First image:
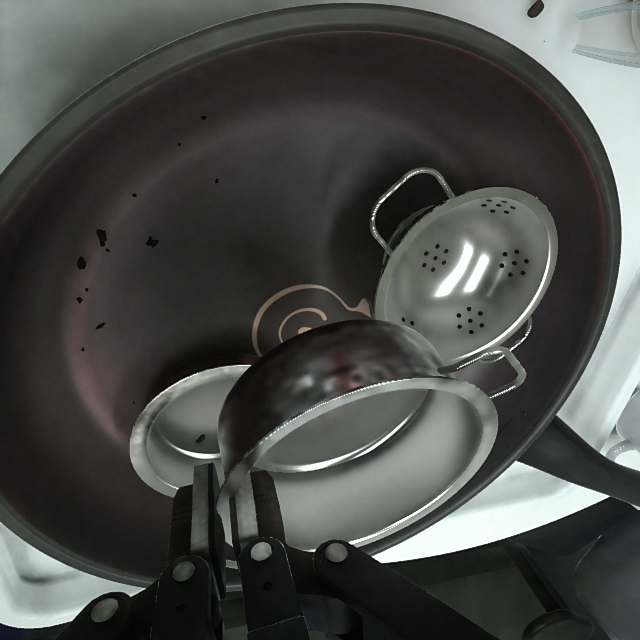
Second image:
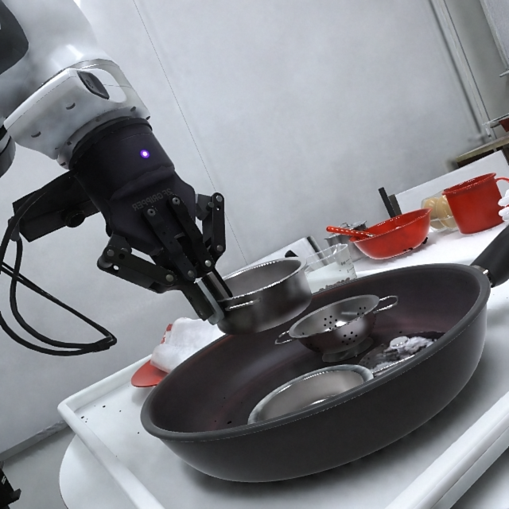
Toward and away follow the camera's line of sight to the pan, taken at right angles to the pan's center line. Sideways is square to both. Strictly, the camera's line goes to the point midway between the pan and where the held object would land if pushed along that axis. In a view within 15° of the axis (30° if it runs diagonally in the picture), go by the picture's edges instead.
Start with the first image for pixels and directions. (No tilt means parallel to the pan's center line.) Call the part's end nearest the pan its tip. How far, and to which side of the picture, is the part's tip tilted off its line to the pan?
3° to the right

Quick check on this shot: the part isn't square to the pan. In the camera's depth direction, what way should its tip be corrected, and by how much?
Away from the camera, 6°

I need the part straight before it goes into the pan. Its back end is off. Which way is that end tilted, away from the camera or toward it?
Away from the camera.

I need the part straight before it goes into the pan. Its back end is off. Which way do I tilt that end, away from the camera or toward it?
Toward the camera.

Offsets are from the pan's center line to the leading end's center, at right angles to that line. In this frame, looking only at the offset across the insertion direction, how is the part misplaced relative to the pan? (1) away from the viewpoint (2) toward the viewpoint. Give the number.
2

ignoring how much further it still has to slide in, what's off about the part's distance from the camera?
it's too close

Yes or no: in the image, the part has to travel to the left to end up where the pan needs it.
No

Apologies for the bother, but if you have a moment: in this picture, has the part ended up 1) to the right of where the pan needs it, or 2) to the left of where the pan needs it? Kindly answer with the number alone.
2
